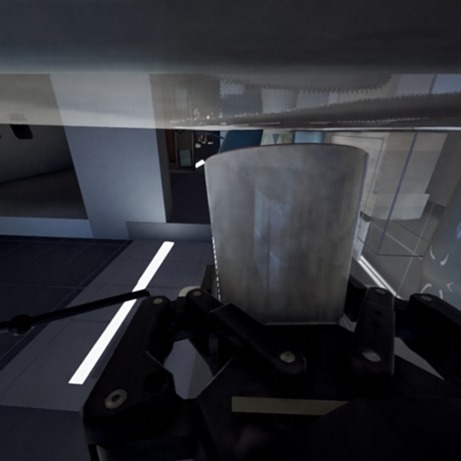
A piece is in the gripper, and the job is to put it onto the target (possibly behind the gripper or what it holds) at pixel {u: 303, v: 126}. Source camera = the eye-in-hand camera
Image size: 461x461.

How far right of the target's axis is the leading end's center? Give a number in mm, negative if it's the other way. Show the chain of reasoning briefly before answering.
Leading end at (280, 160), target at (303, 126)
Gap along the axis ≈ 17.8 mm
Pushed straight on, it lands at (284, 126)
Its miss has a component of 19.8 px left
Scale that way ≈ 1.9 px/mm
Offset = 19.8 / 1.9 = 10.4 mm
Answer: -10.4
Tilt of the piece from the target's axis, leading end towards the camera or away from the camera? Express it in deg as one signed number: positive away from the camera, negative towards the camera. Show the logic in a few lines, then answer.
If it were straight, the piece would be seen about 96° from end-on
It's seen about 81° from end-on
Its back end leans 96 - 81 = 15° towards the camera, so its leading end points away from the camera
Answer: 15
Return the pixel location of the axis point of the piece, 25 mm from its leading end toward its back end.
(279, 204)
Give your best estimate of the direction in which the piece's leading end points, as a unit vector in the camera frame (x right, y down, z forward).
[-0.01, -0.99, -0.15]
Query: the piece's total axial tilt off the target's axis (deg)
16
